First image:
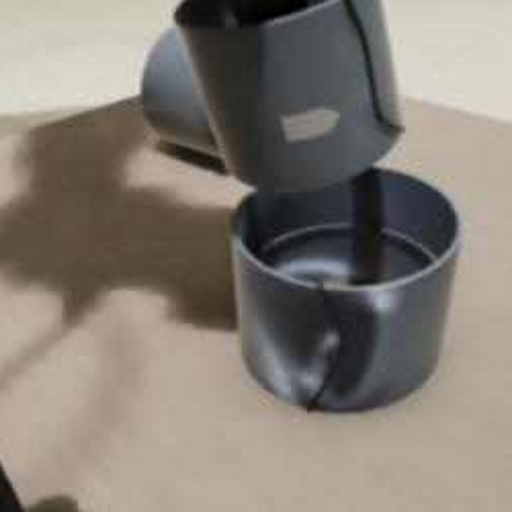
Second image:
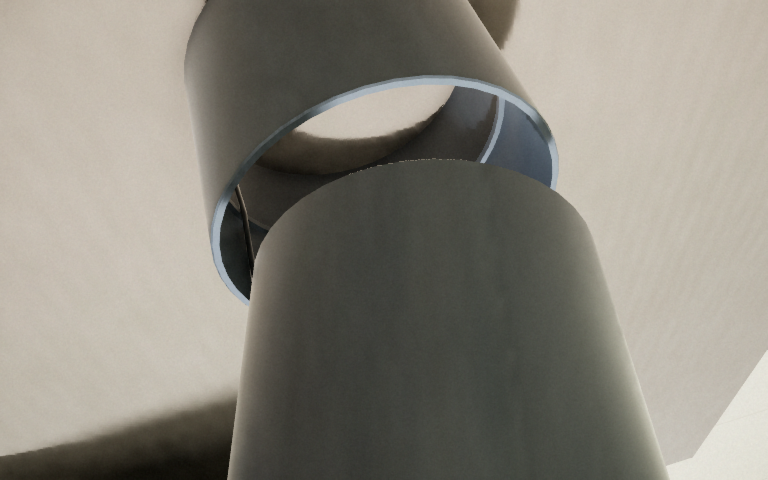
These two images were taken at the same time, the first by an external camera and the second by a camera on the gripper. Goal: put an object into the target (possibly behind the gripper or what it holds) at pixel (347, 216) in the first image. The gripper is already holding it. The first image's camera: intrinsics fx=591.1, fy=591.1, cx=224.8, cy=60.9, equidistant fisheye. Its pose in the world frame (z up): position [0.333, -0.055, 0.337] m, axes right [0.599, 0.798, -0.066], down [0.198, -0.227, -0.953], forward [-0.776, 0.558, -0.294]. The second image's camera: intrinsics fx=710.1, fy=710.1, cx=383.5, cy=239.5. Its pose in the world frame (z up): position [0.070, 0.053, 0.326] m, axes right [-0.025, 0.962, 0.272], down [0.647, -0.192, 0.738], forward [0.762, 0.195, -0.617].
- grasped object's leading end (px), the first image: (314, 135)
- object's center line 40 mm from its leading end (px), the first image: (289, 41)
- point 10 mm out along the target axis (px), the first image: (347, 194)
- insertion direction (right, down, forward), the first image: [0.07, 0.95, 0.29]
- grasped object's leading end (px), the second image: (425, 284)
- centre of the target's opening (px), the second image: (392, 225)
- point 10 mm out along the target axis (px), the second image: (404, 254)
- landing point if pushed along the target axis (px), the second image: (385, 183)
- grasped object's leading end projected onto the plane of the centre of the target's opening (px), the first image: (314, 204)
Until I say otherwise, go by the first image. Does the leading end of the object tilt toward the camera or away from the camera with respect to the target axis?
away
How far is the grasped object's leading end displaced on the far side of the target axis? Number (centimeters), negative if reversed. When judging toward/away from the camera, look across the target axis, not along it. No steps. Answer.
0.89
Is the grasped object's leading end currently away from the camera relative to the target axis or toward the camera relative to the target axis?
away
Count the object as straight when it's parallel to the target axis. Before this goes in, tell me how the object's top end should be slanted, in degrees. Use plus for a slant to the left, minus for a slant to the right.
-12°
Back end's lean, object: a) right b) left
b
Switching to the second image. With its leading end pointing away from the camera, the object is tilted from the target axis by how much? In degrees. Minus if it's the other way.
7
